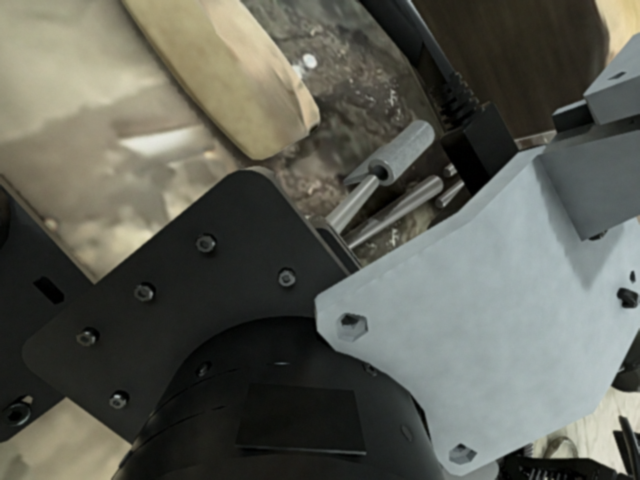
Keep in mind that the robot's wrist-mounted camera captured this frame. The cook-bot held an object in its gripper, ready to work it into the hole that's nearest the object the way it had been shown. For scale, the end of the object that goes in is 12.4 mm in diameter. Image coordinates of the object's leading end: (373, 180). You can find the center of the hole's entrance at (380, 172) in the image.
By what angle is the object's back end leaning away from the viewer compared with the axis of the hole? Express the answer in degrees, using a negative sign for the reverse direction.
-7
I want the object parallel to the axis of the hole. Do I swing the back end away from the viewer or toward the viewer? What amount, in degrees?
away, 7°
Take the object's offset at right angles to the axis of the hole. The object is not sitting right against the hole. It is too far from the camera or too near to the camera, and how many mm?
Too far from the camera, by 6 mm.
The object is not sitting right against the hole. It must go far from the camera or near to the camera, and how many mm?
Near to the camera, by 6 mm.
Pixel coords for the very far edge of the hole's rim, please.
(376, 177)
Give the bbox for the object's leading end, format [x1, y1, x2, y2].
[367, 174, 379, 186]
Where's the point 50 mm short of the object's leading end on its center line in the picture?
(335, 222)
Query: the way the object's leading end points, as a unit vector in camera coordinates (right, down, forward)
[0.58, -0.65, 0.49]
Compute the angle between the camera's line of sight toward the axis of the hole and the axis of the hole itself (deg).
50°
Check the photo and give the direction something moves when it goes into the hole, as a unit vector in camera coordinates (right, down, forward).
[0.65, -0.65, 0.39]
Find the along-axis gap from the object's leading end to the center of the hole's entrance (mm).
5 mm
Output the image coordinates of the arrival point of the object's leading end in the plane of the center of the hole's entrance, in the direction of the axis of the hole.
(377, 176)
